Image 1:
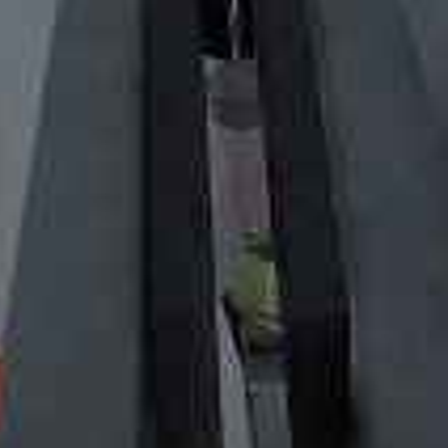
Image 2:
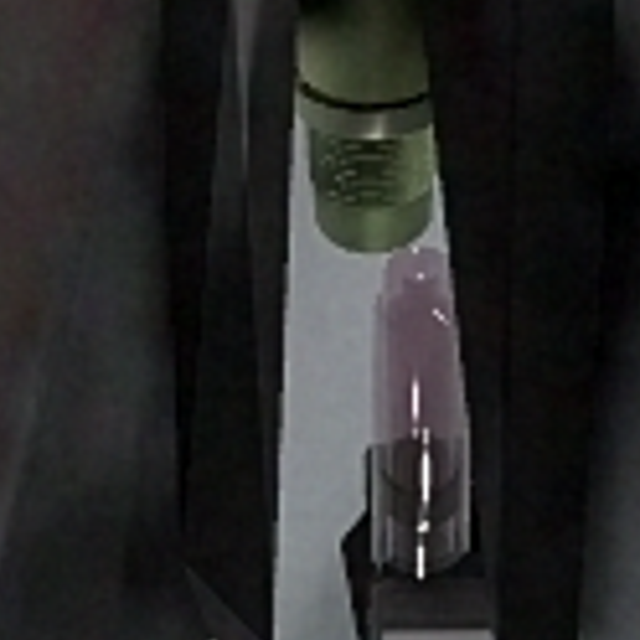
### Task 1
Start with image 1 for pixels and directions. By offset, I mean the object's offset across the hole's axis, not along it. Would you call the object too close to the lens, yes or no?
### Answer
Yes
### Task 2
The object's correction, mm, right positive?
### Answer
2.4 mm
